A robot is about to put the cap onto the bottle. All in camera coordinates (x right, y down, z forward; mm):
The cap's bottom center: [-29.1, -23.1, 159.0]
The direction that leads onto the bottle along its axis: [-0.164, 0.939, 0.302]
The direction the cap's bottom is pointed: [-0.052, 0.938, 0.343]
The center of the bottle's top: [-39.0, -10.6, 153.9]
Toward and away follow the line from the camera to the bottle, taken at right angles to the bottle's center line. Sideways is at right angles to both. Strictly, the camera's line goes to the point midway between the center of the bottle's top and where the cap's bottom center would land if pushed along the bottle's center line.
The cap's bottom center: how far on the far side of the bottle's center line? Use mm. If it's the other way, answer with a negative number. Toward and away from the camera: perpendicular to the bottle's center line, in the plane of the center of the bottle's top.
7.1
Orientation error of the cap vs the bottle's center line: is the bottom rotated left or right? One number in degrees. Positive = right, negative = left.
6.7
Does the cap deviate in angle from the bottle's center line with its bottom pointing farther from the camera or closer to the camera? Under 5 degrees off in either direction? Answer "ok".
ok
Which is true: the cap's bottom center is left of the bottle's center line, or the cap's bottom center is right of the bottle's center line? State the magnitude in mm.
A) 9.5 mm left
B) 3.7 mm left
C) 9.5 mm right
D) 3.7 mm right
C
